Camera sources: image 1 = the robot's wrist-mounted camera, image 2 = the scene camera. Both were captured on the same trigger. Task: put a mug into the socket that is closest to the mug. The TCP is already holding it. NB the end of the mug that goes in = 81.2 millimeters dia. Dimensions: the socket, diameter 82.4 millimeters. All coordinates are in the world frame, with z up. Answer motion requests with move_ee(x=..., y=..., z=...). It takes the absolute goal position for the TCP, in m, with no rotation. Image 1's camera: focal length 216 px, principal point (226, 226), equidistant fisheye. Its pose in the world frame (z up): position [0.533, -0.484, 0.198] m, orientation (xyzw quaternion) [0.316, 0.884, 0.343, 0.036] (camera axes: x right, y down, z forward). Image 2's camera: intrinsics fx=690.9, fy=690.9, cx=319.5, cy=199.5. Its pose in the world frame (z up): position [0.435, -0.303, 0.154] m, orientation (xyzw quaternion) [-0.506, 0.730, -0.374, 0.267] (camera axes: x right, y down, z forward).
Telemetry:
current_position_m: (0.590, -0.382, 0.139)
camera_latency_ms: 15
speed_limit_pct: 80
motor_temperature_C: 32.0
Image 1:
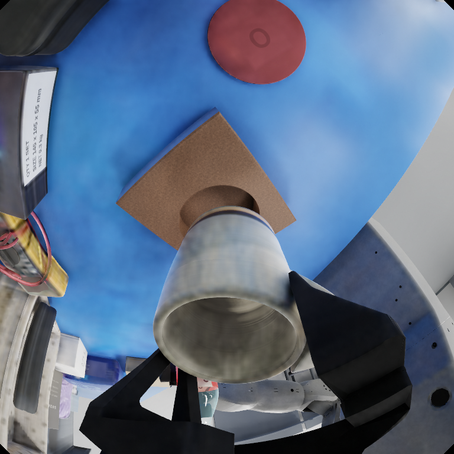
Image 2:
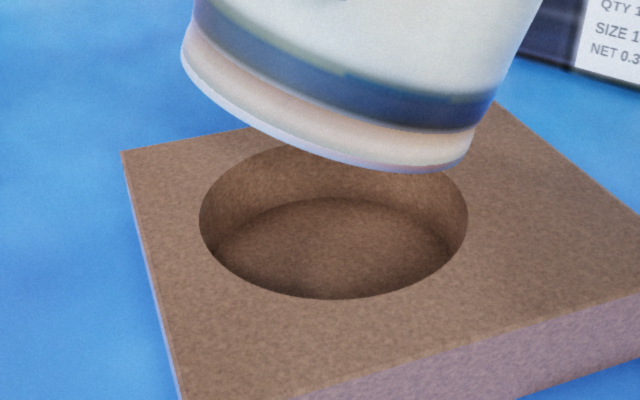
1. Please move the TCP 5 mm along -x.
move_ee(x=0.585, y=-0.382, z=0.139)

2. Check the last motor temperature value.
32.0 C
